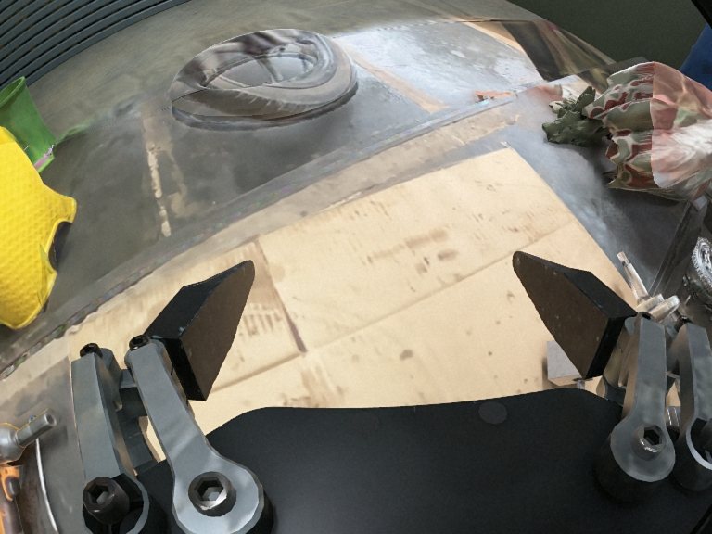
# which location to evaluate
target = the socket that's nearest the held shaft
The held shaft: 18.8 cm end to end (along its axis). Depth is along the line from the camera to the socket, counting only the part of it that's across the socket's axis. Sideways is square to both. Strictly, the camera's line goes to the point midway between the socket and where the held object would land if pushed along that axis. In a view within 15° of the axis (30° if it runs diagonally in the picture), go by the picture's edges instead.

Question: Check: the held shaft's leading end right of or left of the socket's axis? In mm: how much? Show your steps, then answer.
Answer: Leading end at (581, 381), socket at (579, 379)
Gap along the axis ≈ 1.6 mm
Pushed straight in, it lands at (580, 379)
Its miss has a component of 1.3 px right
Scale that way ≈ 0.9 px/mm
Offset = 1.3 / 0.9 = 1.4 mm
Answer: 1.4 mm right
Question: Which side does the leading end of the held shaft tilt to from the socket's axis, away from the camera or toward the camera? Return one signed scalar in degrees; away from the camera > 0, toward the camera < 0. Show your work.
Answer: If it were straight, the held shaft would be seen about 79° from end-on
It's seen about 77° from end-on
Its back end leans 79 - 77 = 2° toward the camera, so its leading end points away from the camera
Answer: +2
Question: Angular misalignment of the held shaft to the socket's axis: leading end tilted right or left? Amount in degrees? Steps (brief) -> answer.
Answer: Leading end at (581, 381)
10 mm back along its center line: (581, 390)
If it were straight, that would be at (581, 390)
The difference has a component of 0.0 px left
At about 0.91 px/mm, that's 0.0 / 0.91 = 0.0 mm
Its back end leans asin(0.0 / 10) = 0° that way
Answer: 0°
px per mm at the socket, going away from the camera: 0.2
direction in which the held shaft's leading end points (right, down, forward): [0.18, -0.85, 0.50]
